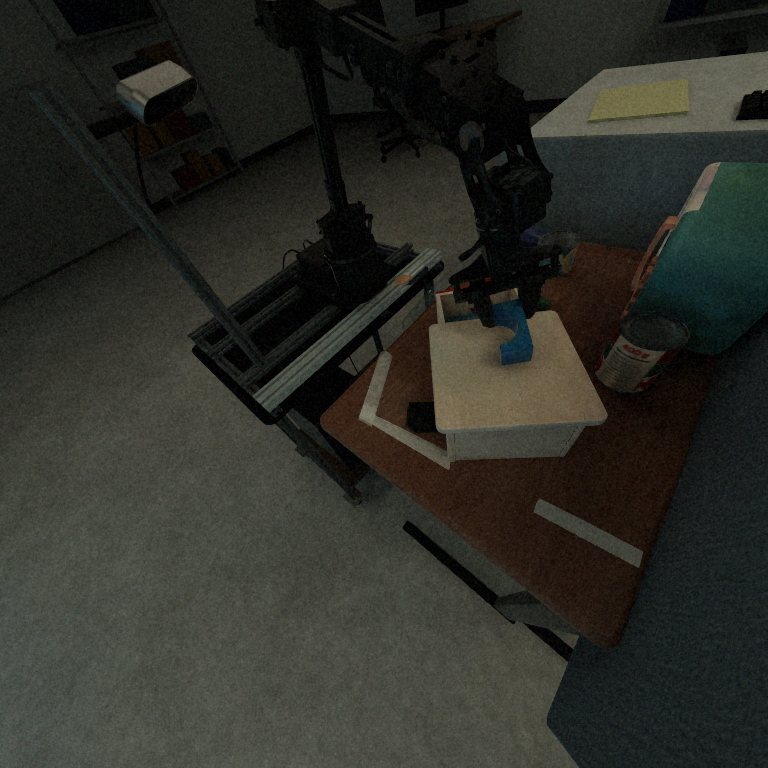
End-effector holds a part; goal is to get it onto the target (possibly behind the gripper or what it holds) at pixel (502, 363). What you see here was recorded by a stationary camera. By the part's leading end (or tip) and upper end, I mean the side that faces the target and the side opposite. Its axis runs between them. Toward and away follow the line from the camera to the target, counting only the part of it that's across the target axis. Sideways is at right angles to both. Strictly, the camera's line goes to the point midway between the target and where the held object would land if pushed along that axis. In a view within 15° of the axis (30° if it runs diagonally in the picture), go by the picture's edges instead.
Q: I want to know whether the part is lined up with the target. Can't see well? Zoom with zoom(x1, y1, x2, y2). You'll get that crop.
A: zoom(380, 140, 750, 510)
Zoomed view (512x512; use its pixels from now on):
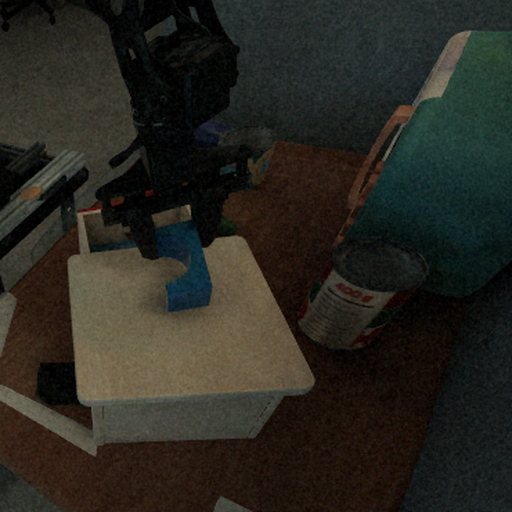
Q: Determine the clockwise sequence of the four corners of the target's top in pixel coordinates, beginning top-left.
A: (66, 254), (244, 233), (319, 387), (77, 401)
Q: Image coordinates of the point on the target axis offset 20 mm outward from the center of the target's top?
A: (173, 291)
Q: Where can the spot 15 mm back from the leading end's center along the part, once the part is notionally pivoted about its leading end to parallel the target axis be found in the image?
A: (183, 261)
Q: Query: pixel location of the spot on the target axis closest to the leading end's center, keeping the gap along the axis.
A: (171, 298)
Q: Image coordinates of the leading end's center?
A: (180, 276)
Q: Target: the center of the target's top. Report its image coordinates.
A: (169, 308)
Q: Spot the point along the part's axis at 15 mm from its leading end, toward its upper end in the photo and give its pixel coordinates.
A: (181, 265)
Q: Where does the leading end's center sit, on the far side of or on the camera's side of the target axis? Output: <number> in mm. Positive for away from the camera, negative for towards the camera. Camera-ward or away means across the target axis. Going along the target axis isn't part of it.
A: 25
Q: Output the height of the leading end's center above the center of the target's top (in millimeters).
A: 12
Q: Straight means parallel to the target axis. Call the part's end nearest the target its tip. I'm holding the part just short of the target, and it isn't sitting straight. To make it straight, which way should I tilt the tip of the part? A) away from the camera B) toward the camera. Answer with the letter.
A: B
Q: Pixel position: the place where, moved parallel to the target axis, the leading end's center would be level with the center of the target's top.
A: (178, 286)
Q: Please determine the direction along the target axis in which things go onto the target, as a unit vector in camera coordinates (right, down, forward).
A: [0.20, 0.60, 0.78]
